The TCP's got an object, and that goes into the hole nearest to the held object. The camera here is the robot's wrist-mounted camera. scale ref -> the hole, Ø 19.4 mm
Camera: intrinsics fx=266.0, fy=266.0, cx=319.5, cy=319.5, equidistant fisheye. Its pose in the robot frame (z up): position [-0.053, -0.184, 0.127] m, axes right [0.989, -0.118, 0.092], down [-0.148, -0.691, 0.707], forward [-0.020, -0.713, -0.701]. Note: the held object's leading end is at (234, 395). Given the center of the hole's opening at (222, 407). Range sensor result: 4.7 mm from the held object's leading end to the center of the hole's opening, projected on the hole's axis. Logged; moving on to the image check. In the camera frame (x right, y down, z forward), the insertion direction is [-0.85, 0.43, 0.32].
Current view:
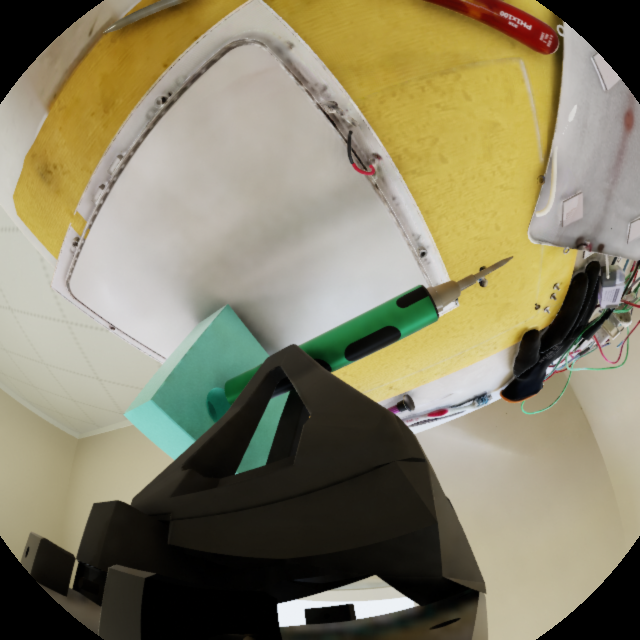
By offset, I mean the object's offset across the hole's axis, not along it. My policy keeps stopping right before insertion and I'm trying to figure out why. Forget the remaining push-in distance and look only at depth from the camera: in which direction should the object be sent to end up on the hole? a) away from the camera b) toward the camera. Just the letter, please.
b
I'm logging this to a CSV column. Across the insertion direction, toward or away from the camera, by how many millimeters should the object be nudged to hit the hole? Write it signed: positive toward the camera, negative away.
6.4
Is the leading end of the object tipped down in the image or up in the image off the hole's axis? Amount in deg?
down, 1.5°
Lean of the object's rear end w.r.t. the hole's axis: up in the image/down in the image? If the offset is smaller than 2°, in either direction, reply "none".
none
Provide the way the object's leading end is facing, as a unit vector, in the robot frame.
[-0.93, -0.36, 0.08]
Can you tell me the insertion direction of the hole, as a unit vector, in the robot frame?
[-0.91, -0.42, 0.00]
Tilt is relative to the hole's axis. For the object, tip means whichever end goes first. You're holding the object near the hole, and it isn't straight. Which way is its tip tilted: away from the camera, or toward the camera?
toward
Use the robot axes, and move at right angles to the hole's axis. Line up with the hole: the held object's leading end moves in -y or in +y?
+y
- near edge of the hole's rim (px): (208, 412)
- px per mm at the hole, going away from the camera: 1.5
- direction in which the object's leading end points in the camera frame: [-0.87, 0.45, 0.22]
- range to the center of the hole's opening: 12.9 cm
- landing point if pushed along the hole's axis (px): (228, 397)
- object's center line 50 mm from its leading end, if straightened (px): (324, 357)
